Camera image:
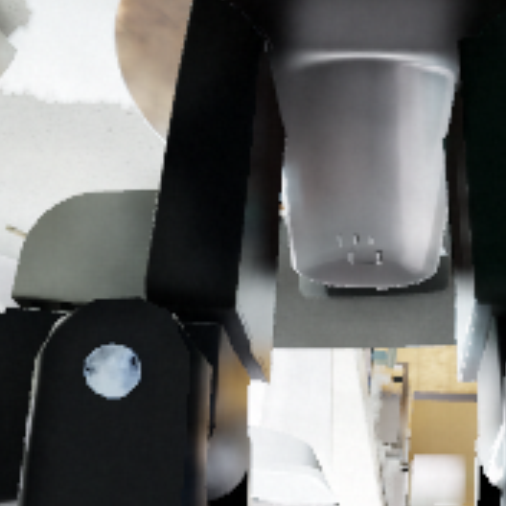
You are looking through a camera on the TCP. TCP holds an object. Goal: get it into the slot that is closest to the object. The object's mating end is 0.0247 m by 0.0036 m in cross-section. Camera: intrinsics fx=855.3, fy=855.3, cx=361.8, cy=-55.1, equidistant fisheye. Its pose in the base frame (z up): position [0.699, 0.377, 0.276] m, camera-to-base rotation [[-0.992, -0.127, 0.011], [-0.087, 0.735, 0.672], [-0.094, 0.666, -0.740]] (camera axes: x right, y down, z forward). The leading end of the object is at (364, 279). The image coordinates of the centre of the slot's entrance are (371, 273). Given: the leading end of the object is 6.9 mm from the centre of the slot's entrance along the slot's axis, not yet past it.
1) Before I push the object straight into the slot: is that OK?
Not yet. Tilt the object's tail end 14 deg down in the image and 15 deg away from the camera, pivoting on its leading end. Then push it straight in.

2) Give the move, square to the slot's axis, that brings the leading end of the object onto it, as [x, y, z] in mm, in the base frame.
[0.7, -0.3, -1.3]

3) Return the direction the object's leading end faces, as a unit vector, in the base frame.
[-0.06, 0.98, -0.20]

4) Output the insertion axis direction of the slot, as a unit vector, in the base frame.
[-0.33, 0.86, -0.40]

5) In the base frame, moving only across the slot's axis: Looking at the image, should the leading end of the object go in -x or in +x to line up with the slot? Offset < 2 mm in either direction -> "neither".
neither
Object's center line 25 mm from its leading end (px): (365, 242)
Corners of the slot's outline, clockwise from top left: (298, 255), (447, 246), (449, 292), (299, 298)
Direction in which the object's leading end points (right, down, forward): [-0.01, 0.59, 0.81]
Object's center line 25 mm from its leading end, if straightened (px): (318, 271)
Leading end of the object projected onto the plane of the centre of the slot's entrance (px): (374, 281)
